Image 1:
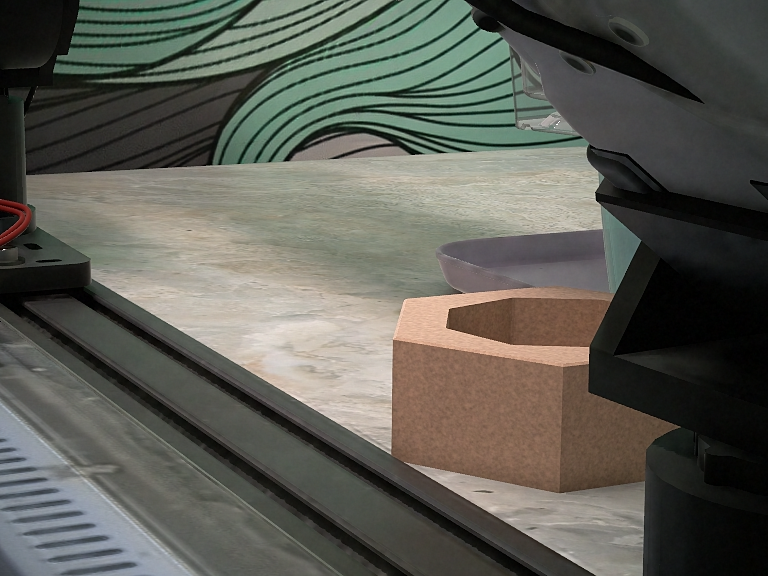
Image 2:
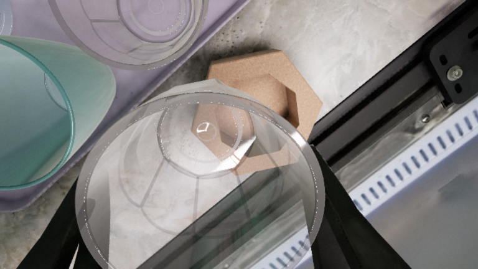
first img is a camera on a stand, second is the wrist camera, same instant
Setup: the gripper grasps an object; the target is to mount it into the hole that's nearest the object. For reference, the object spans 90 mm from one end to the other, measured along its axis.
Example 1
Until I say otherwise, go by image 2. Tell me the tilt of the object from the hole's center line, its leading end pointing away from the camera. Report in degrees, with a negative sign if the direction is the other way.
-1
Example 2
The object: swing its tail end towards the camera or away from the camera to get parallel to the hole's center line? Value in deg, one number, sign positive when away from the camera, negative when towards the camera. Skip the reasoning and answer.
-1
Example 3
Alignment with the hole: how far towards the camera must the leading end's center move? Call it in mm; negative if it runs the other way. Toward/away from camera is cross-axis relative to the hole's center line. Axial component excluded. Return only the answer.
-20.6
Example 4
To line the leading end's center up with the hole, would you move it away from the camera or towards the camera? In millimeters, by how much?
Away, 20.6 mm
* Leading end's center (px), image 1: (612, 126)
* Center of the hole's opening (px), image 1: (559, 321)
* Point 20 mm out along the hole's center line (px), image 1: (561, 256)
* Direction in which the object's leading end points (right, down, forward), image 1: [0.00, 0.98, 0.20]
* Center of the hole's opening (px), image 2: (257, 117)
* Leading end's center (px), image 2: (206, 129)
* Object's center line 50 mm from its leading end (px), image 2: (206, 163)
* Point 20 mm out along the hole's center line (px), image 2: (262, 124)
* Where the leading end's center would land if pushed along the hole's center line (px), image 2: (206, 108)
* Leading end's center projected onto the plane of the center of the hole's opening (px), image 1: (606, 296)
